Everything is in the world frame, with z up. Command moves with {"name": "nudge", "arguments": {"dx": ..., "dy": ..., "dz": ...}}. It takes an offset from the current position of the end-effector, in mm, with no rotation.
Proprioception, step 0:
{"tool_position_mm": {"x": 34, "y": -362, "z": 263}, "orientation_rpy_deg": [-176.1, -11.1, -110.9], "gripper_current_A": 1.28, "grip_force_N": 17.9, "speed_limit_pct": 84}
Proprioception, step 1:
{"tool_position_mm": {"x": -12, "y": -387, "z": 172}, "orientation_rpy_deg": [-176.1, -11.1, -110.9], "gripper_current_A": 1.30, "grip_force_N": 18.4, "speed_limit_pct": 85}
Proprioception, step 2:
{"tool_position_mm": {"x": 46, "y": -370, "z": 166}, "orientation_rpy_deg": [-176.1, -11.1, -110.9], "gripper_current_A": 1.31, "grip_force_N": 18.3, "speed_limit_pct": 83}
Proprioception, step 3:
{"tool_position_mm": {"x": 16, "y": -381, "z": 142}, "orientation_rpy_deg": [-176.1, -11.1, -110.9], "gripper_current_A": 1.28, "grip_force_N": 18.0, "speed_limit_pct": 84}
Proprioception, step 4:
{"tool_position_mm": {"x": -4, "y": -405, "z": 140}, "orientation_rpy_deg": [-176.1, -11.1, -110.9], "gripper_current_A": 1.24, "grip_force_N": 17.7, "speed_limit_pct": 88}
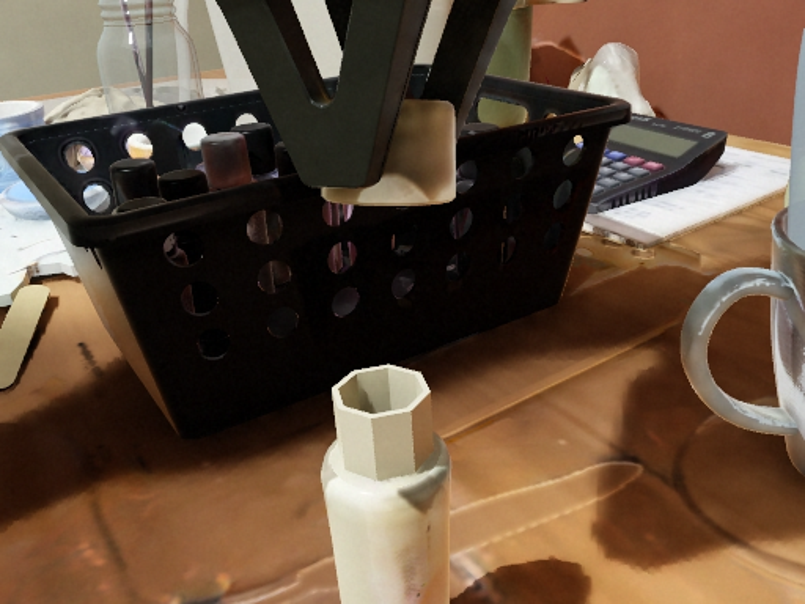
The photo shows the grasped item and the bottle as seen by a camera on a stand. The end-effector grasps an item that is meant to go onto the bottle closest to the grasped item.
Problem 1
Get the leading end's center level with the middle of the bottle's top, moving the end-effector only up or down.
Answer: {"name": "nudge", "arguments": {"dx": 0, "dy": 0, "dz": -44}}
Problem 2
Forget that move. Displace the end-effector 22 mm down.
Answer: {"name": "nudge", "arguments": {"dx": 0, "dy": 0, "dz": -22}}
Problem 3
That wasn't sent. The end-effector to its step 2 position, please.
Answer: {"name": "nudge", "arguments": {"dx": 50, "dy": 35, "dz": 26}}
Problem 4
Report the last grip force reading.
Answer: 17.7 N
